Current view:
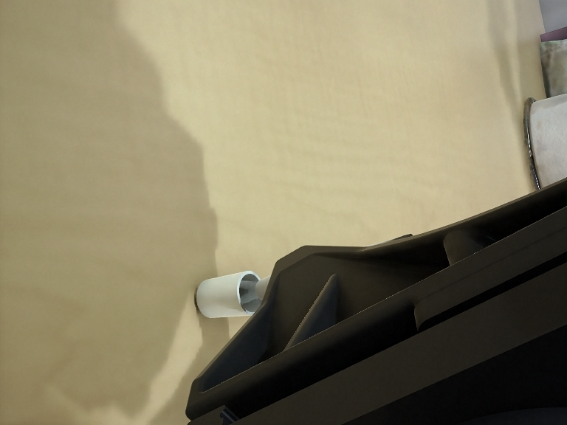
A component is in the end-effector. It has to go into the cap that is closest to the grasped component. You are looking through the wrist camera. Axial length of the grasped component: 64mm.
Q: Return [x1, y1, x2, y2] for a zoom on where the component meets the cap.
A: [180, 240, 280, 340]
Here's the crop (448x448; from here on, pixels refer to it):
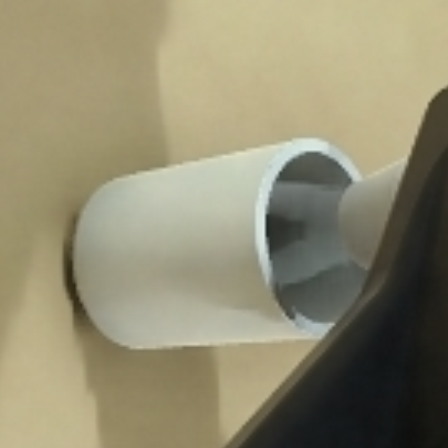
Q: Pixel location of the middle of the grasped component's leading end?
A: (363, 225)
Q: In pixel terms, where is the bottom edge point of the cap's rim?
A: (330, 322)
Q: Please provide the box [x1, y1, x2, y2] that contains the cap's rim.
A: [266, 152, 370, 322]
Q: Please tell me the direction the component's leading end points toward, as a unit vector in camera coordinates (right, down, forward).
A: [-0.76, 0.21, 0.61]
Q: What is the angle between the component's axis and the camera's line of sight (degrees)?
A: 48.6°
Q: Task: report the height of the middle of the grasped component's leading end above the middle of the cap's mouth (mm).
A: 3.0 mm
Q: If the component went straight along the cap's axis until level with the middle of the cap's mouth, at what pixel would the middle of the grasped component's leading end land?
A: (331, 229)
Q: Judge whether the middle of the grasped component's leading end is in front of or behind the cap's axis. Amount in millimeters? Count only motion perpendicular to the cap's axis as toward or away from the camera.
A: behind, 1.5 mm
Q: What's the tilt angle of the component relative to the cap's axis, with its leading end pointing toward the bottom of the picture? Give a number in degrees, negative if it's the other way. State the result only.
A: 2.4
